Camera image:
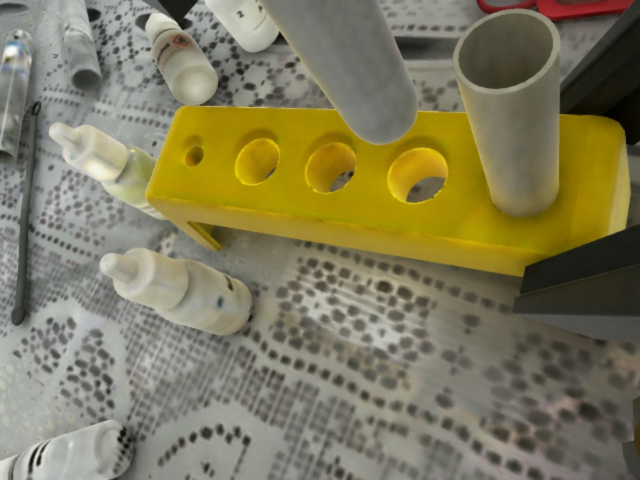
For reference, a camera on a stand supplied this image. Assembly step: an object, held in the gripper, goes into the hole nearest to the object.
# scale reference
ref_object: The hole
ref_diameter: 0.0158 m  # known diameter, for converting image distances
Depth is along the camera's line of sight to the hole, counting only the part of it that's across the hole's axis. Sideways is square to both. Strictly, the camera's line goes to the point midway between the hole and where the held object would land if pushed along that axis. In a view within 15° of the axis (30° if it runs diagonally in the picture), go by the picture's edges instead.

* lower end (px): (389, 121)
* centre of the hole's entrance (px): (416, 175)
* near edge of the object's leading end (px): (401, 142)
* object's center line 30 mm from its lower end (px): (335, 26)
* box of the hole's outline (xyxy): [388, 149, 446, 202]
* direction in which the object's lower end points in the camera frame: [0.42, 0.35, 0.84]
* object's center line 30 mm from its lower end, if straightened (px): (336, 29)
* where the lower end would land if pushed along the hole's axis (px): (422, 180)
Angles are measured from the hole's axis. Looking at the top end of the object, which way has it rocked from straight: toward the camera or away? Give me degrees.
Away from the camera, 2°
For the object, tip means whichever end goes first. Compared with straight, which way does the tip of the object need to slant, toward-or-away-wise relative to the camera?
Away from the camera
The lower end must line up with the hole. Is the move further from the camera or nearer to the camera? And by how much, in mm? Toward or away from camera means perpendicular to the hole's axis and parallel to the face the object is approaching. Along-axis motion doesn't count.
further, 2.2 mm
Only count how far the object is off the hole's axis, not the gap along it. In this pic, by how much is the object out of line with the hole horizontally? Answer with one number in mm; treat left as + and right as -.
-0.7 mm
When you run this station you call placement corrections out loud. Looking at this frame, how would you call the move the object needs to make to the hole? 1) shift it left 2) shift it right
1
